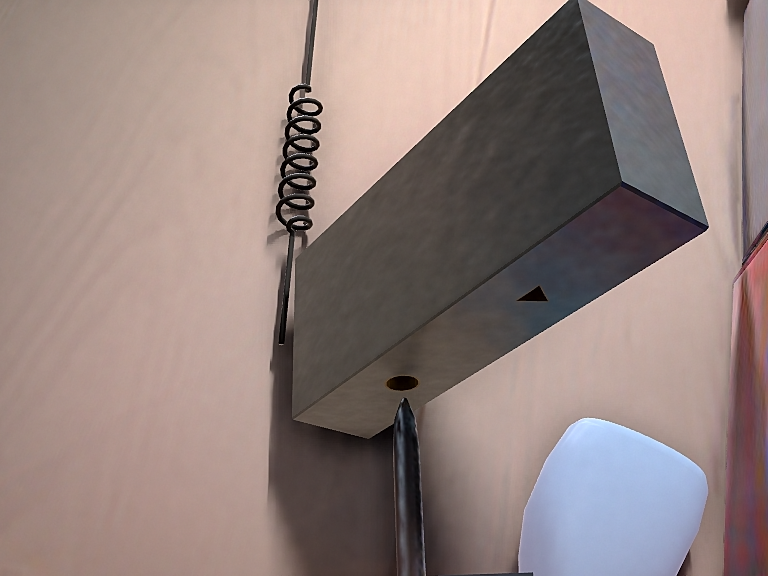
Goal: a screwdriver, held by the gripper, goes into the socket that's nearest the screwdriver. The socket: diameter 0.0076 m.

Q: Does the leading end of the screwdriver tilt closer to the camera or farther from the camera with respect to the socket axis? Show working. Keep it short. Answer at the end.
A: Leading end at [404, 398]
30 mm back along its center line: [409, 516]
If it were straight, that would be at [411, 523]
The difference has a component of 6.3 px closer to the camera
At about 1.54 px/mm, that's 6.3 / 1.54 = 4.1 mm
Its rear end leans asin(4.1 / 30) = 8° that way, so its leading end points farther from the camera
Final answer: Farther
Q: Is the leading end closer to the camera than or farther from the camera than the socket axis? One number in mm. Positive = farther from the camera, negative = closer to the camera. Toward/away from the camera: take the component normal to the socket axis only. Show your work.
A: Leading end at [404, 398], socket at [402, 383]
Gap along the axis ≈ 2.3 mm
Pushed straight in, it lands at [403, 389]
Its miss has a component of 6.4 px farther from the camera
Scale that way ≈ 1.95 px/mm
Offset = 6.4 / 1.95 = 3.3 mm
Final answer: +3.3
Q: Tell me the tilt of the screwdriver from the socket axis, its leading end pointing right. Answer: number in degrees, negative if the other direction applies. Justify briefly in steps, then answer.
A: Leading end at [404, 398]
30 mm back along its center line: [409, 516]
If it were straight, that would be at [411, 523]
The difference has a component of 1.5 px left
At about 4.67 px/mm, that's 1.5 / 4.67 = 0.3 mm
Its rear end leans asin(0.3 / 30) = 1° that way, so its leading end points right
Final answer: +1
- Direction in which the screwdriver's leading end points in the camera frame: [-0.02, -0.75, 0.66]
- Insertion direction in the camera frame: [-0.04, -0.83, 0.55]
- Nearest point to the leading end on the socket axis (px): [402, 392]
